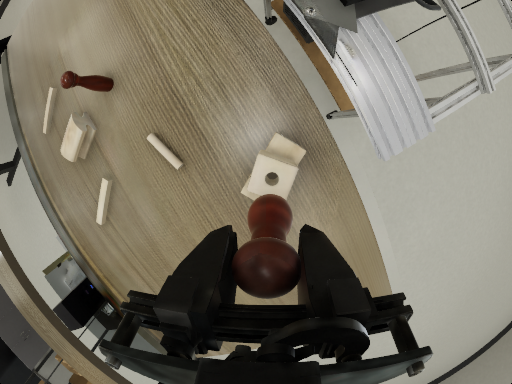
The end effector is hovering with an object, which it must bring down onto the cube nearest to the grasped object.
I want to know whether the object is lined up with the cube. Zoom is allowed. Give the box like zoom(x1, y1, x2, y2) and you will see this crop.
zoom(160, 160, 360, 360)
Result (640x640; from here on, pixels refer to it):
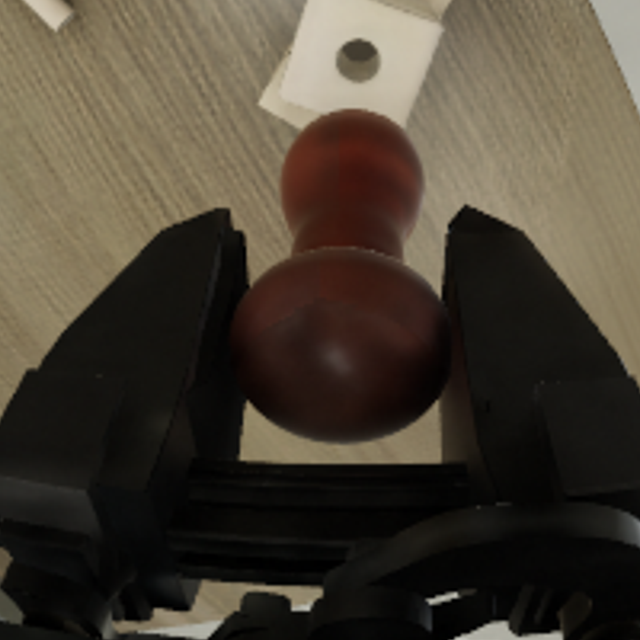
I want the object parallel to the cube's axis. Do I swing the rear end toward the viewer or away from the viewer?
toward
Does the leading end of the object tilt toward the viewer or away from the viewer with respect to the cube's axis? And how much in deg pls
6.2 degrees toward
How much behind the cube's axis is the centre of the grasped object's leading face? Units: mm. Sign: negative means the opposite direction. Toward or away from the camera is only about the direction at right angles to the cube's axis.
11
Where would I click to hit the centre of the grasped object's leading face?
(353, 167)
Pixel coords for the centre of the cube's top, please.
(358, 62)
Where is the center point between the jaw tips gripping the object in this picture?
(343, 274)
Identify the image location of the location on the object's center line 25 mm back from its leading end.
(348, 247)
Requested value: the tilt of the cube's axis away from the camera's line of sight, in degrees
14.1
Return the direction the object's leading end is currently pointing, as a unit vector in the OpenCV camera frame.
[0.09, -0.40, 0.91]
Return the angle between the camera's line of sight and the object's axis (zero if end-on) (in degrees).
28.9
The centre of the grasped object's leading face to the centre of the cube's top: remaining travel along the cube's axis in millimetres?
Can't tell exactly from nearly end-on: about 23 to 39 mm. A side view would settle it.
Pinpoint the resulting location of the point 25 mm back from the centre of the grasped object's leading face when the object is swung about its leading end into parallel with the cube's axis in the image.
(349, 232)
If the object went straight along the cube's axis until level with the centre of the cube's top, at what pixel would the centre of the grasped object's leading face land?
(357, 109)
